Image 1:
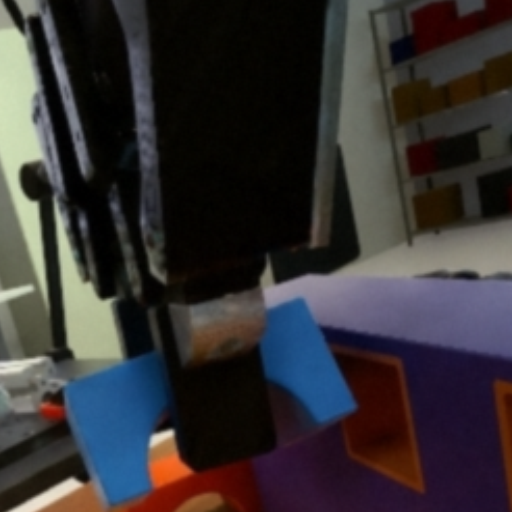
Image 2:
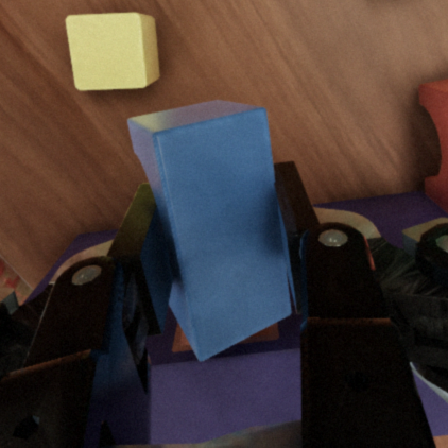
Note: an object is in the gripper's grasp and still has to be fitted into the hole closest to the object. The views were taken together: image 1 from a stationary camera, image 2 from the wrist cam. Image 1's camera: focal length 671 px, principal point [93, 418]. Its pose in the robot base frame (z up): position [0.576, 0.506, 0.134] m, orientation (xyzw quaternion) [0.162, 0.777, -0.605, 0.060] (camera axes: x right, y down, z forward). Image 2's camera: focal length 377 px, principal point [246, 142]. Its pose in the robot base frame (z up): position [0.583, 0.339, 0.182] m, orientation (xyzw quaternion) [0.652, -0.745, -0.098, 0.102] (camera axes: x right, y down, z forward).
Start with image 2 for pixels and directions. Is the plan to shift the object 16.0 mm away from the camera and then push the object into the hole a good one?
No. Roll the object 27.3° clockwise, as seen from its tail end. Then make that move, and guide it straight in.
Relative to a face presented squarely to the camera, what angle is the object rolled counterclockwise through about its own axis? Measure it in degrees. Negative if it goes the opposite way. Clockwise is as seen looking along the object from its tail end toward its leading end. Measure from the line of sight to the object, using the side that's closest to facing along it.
18.4
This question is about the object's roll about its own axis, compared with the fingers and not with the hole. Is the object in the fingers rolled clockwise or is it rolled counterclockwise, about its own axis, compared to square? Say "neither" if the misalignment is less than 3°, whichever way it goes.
counterclockwise
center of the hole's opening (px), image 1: [371, 413]
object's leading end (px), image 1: [310, 369]
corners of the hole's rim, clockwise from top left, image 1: [330, 350], [397, 366], [418, 484], [351, 451]
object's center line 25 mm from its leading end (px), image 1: [218, 403]
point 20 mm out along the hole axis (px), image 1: [300, 439]
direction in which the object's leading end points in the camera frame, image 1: [0.93, -0.35, 0.10]
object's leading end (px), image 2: [226, 308]
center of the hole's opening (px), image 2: [227, 306]
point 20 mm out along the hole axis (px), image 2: [218, 257]
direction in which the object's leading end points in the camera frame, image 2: [0.13, 0.96, 0.25]
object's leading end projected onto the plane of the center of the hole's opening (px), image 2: [231, 341]
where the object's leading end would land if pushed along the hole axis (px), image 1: [355, 353]
